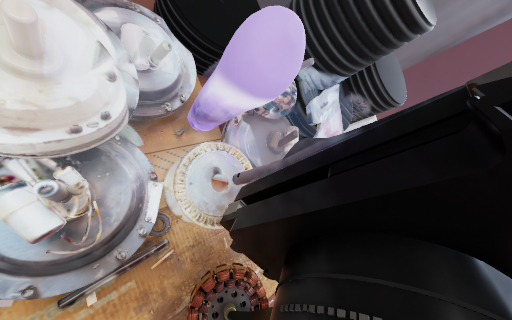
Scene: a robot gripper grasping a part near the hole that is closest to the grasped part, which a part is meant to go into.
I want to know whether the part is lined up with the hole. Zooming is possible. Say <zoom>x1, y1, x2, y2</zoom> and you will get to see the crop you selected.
<zoom>180, 140, 280, 240</zoom>
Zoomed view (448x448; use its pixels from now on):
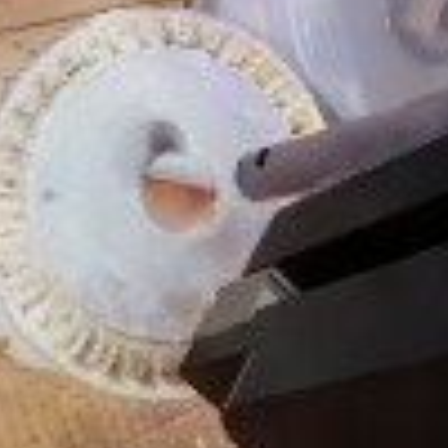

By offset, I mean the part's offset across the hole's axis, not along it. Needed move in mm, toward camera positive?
-7.4 mm

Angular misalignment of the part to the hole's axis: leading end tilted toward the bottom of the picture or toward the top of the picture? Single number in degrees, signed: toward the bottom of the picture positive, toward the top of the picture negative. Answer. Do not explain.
1
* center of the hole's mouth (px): (181, 193)
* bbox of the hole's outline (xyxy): [141, 151, 219, 235]
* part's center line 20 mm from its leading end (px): (297, 166)
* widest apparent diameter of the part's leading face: 53 px
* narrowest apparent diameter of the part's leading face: 46 px
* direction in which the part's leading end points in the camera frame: [-0.56, 0.21, 0.80]
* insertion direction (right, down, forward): [-0.56, 0.20, 0.80]
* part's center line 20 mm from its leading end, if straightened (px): (297, 167)
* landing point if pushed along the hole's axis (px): (160, 200)
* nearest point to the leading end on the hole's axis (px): (280, 169)
